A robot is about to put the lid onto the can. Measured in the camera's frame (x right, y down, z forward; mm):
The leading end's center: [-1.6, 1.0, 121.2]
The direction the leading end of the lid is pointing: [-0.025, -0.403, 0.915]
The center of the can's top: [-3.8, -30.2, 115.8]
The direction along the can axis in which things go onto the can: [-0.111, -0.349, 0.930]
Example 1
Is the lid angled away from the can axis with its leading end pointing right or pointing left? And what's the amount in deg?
right, 5°
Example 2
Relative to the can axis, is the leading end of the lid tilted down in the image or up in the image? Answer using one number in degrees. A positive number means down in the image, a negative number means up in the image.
-3
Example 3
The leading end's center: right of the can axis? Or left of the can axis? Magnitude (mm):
right, 1.6 mm
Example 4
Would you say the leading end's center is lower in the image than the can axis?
yes
